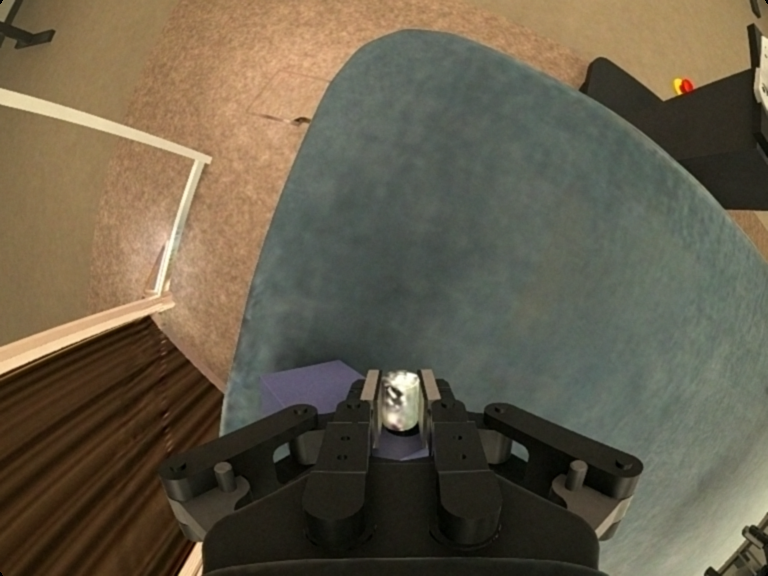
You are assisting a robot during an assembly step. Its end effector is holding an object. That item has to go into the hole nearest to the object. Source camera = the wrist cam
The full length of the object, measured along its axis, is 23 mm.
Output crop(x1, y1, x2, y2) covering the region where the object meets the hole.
crop(350, 360, 450, 460)
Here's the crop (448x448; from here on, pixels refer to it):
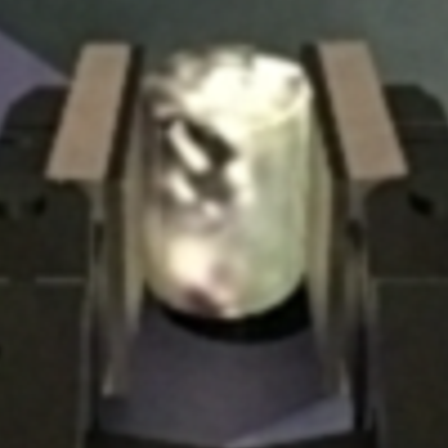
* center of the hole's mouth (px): [241, 294]
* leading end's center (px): [224, 268]
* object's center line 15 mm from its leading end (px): [225, 152]
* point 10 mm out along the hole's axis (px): [249, 216]
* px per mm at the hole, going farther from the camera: 5.2
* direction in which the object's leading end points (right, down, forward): [0.01, 0.96, 0.27]
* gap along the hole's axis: 4 mm
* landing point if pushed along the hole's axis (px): [221, 297]

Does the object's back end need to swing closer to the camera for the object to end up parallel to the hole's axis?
no

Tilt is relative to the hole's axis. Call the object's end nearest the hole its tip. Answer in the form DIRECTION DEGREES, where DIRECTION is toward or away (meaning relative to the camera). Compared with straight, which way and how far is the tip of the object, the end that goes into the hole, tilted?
away 5

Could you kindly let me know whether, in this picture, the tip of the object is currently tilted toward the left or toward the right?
The tip is tilted toward the right.

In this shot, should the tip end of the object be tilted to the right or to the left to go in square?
It should be tilted to the left.
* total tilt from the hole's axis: 7°
